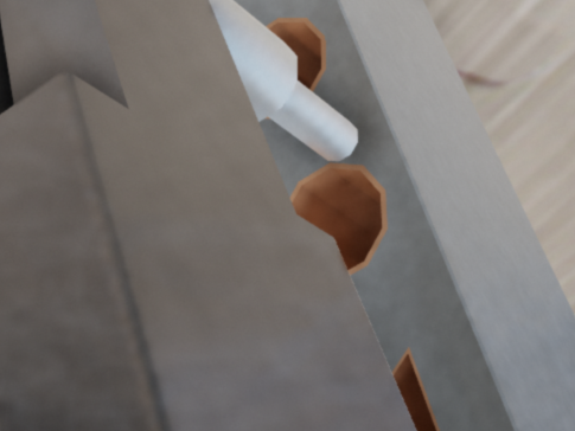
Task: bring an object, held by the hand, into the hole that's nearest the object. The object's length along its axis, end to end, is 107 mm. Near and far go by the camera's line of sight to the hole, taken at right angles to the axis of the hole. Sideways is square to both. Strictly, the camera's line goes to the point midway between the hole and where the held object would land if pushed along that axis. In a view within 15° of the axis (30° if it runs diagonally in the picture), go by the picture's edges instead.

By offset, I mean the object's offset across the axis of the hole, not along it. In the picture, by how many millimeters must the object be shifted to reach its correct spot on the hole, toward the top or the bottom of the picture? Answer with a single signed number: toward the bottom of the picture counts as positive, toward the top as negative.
+7.6 mm
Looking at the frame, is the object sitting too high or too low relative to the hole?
Too high
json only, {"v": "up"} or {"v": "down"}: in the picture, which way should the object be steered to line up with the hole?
{"v": "down"}
